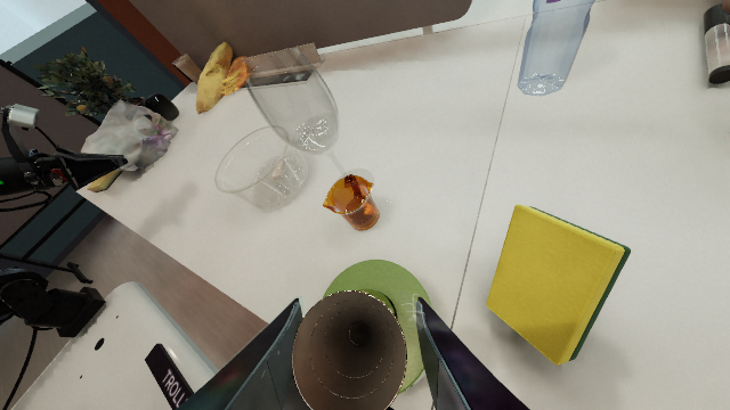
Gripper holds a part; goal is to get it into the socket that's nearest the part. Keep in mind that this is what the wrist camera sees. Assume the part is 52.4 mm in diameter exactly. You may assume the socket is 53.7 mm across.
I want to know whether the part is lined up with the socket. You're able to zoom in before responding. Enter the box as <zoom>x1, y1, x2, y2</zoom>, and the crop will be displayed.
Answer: <zoom>190, 160, 440, 410</zoom>
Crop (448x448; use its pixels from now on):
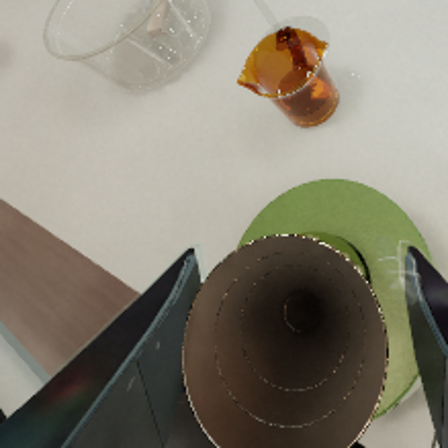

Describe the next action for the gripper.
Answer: Tilt the part's tail end 5.4° up in the image and 19.4° away from the camera, pivoting on its leading end. Move the part 1.6 mm up in the image and 3.1 mm away from the camera. Then push it straight in.

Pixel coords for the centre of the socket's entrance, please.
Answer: (322, 286)

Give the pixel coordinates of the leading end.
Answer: (314, 287)

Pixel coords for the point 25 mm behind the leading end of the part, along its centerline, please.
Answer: (311, 292)

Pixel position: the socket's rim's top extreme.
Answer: (335, 235)

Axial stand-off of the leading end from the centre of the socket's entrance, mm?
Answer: Can't tell exactly from this far: probably 5 to 30 mm. A closer look would help.

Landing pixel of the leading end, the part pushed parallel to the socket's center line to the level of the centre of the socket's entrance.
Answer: (326, 291)
